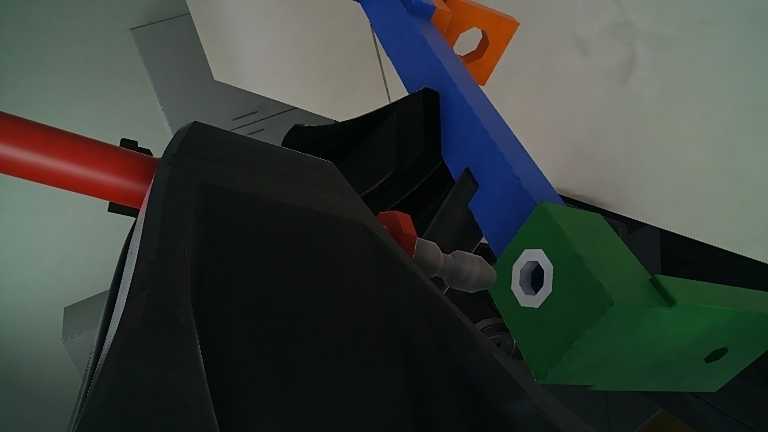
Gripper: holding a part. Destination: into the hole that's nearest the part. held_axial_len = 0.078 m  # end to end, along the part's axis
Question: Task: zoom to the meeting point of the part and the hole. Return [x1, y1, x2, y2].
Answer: [350, 92, 690, 432]
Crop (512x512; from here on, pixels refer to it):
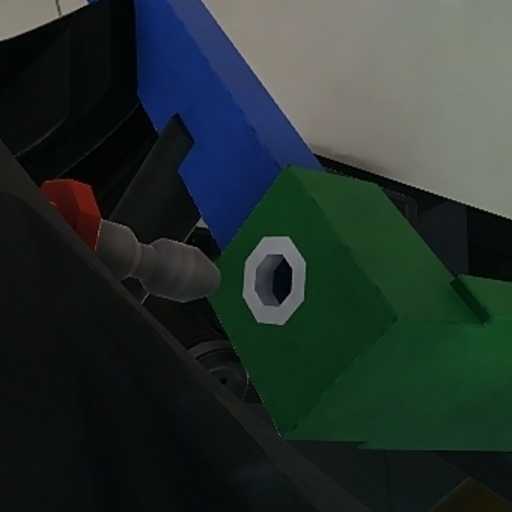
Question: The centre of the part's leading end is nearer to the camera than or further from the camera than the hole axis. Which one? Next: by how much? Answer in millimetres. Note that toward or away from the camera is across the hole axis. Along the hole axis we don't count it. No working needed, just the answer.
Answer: 9.2 mm nearer
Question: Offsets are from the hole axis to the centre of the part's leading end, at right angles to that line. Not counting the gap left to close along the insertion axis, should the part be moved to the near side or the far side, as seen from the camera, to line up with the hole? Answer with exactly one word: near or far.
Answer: far
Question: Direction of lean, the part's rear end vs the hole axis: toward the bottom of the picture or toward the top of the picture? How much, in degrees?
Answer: 6° up
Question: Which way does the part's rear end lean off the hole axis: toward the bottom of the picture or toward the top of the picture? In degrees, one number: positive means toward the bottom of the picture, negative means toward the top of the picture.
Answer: -6
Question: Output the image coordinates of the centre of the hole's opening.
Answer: (273, 280)
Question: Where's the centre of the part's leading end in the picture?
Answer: (212, 281)
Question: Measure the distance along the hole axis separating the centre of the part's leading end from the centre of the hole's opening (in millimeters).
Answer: 17.2
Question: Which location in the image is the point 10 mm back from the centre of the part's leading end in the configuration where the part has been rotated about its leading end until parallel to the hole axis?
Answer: (135, 271)
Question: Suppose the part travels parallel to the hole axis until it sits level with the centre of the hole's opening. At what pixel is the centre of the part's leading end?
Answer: (327, 296)
